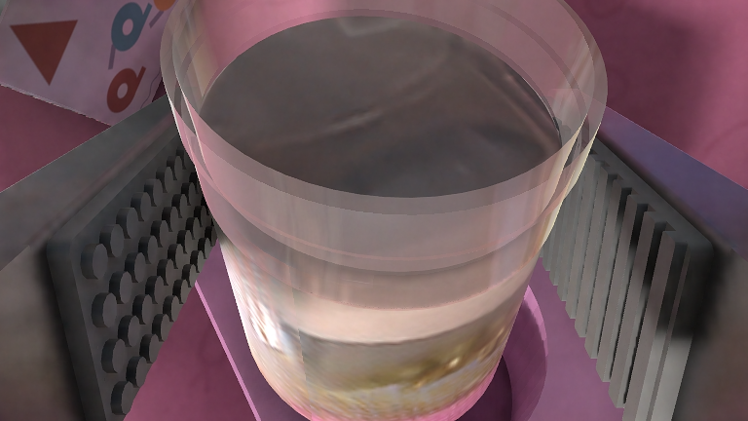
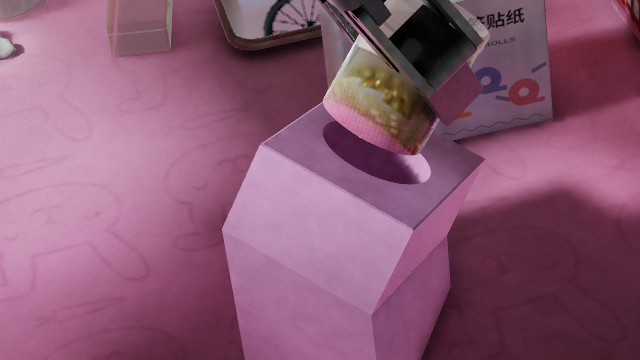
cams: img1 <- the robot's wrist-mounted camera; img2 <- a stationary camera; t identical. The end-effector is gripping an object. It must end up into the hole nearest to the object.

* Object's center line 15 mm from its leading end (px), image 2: (387, 98)
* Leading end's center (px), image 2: (371, 126)

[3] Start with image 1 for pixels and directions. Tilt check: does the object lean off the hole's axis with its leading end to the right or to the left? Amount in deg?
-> 1° right
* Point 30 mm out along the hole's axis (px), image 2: (404, 95)

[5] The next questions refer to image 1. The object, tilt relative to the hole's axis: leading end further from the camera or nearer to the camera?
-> Nearer

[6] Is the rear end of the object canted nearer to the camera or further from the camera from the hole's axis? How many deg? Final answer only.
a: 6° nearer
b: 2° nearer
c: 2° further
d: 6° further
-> d

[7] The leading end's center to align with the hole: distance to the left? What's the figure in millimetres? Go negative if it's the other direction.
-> -10

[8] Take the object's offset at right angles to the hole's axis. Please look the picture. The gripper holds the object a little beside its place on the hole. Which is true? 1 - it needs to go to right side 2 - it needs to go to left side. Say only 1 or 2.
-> 1
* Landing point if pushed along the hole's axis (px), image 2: (365, 140)
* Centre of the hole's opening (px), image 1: (417, 323)
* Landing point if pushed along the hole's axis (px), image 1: (371, 321)
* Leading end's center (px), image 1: (372, 306)
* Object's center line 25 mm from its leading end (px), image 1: (374, 228)
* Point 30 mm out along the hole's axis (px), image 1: (431, 251)
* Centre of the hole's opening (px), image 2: (376, 151)
